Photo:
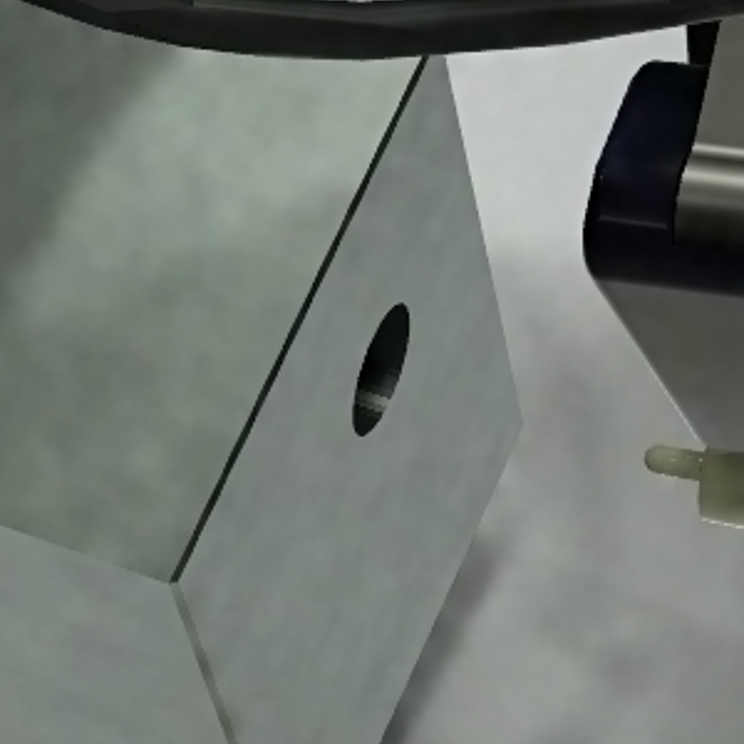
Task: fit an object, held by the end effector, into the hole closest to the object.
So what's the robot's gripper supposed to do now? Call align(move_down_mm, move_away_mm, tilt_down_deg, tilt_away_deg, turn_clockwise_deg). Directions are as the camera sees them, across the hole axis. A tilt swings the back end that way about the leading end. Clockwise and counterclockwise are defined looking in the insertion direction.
align(0.0, -0.8, 7, 1, 0)
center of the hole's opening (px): [381, 369]
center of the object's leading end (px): [644, 456]
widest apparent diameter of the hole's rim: 139 px
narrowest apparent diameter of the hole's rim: 39 px
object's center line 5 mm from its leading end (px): [688, 464]
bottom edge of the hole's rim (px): [359, 436]
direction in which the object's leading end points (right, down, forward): [-0.91, -0.16, 0.37]
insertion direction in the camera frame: [-0.88, -0.29, 0.37]
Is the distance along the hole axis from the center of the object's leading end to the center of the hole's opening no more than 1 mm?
no
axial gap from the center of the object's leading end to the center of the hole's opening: 32 mm
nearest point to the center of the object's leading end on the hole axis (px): [643, 455]
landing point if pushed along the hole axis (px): [383, 370]
